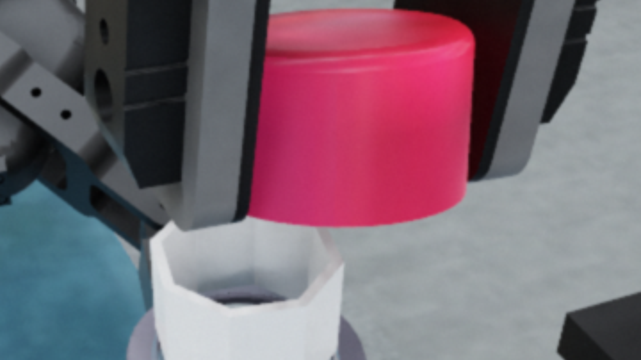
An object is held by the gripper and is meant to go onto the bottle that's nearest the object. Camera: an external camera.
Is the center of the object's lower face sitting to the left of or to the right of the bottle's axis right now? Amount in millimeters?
Right, 10.1 mm
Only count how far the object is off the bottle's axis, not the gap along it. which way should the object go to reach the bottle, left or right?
left
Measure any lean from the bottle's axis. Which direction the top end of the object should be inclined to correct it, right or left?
It should be inclined to the right.
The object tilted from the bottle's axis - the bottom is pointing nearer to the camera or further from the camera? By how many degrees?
Nearer, 20 deg
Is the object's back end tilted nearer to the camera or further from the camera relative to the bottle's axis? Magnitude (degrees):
Further, 20 deg
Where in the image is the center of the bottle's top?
(244, 251)
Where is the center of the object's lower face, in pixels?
(331, 184)
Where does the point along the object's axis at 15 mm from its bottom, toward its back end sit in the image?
(333, 62)
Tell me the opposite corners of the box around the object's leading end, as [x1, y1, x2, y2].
[205, 149, 466, 227]
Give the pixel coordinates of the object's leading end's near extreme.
(332, 227)
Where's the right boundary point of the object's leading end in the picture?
(465, 184)
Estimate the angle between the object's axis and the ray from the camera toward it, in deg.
72 deg
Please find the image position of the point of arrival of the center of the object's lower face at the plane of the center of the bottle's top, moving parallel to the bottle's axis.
(326, 253)
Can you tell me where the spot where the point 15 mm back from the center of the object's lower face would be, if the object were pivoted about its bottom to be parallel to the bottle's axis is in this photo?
(338, 79)
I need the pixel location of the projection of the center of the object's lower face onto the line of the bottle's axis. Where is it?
(244, 182)
